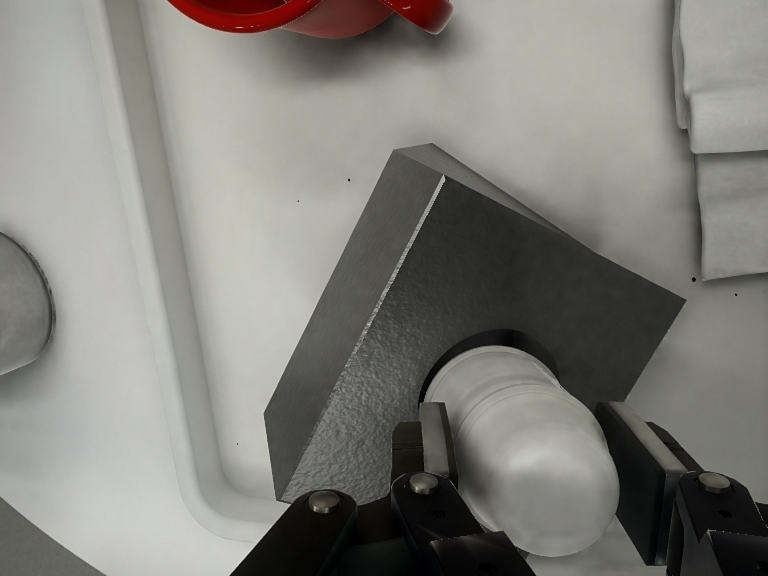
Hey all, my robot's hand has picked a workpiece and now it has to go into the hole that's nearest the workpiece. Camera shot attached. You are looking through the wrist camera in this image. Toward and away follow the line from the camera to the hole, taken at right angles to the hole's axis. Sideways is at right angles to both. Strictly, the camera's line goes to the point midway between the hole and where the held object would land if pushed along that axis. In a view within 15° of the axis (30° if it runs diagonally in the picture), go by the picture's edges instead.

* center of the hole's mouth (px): (490, 399)
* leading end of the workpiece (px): (493, 417)
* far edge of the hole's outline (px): (527, 445)
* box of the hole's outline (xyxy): [417, 329, 559, 464]
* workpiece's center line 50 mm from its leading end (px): (529, 464)
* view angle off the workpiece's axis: 16 degrees
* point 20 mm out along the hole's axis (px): (517, 431)
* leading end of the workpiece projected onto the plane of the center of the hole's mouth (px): (482, 403)
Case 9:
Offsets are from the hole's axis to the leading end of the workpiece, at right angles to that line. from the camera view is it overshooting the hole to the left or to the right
to the left
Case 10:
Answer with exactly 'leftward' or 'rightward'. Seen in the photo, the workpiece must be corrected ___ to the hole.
rightward
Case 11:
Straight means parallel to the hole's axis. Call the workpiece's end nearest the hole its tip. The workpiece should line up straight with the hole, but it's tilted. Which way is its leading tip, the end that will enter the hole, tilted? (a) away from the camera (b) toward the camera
a
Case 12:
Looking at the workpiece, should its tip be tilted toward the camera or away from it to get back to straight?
toward
